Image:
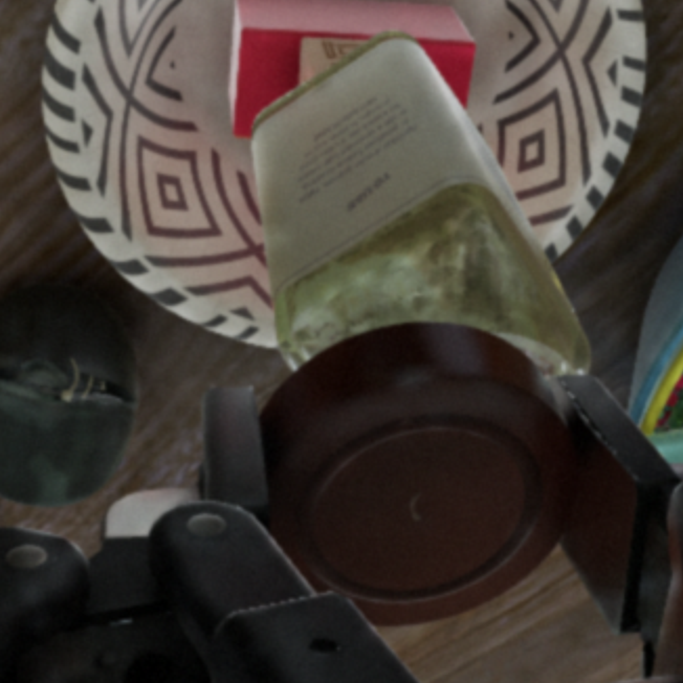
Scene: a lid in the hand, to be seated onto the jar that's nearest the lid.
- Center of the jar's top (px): (466, 436)
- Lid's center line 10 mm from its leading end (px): (417, 502)
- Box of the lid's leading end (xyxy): [246, 320, 557, 569]
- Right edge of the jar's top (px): (587, 399)
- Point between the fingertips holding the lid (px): (394, 443)
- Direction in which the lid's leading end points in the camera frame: [-0.04, -0.46, 0.89]
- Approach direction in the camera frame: [-0.03, -0.47, 0.88]
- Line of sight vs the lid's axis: 41°
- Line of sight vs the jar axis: 42°
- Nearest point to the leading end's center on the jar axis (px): (480, 482)
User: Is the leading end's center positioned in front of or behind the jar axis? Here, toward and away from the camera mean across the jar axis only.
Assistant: In front
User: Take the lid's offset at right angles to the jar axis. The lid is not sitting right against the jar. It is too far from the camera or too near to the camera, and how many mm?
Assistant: Too near to the camera, by 9.3 mm.
